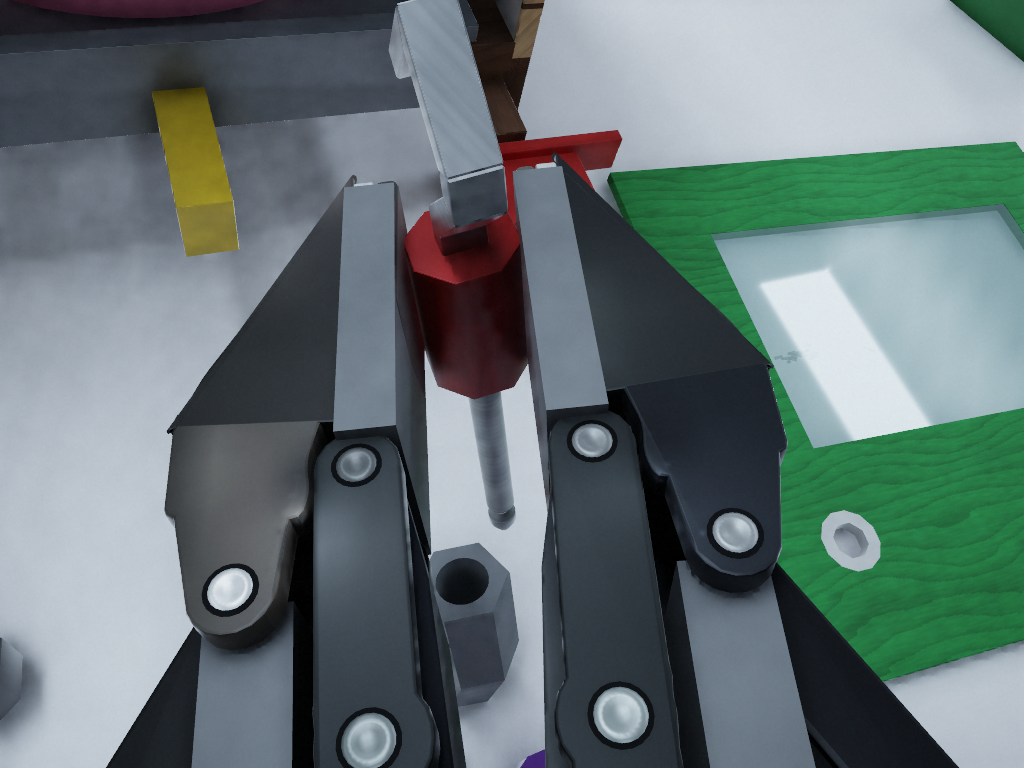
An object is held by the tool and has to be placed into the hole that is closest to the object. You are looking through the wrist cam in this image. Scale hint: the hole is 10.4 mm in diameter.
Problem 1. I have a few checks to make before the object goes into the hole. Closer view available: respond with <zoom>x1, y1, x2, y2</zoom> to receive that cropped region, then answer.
<zoom>420, 390, 700, 670</zoom>
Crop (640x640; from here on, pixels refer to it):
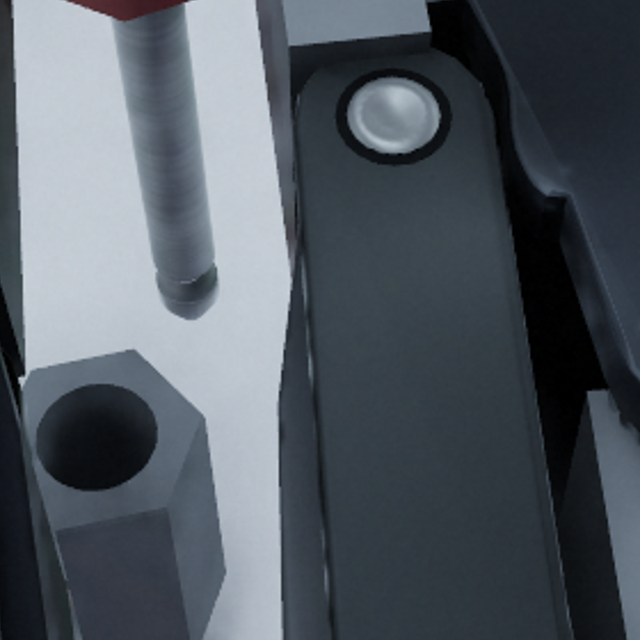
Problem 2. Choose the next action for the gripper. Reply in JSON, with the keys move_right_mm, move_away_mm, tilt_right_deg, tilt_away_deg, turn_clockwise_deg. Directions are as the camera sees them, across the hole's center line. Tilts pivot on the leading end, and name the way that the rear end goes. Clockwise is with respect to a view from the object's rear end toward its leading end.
{"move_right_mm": -9.6, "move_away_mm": -3.2, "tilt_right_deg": 1, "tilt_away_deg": 7, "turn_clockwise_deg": 0}
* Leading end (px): [191, 310]
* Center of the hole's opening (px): [96, 436]
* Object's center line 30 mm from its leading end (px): [161, 106]
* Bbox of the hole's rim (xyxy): [35, 383, 157, 491]
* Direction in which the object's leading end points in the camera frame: [0.06, 0.61, 0.79]
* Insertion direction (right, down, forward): [0.07, 0.70, 0.71]
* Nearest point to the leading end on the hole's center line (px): [81, 363]
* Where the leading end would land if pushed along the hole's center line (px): [201, 383]
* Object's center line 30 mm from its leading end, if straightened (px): [159, 67]
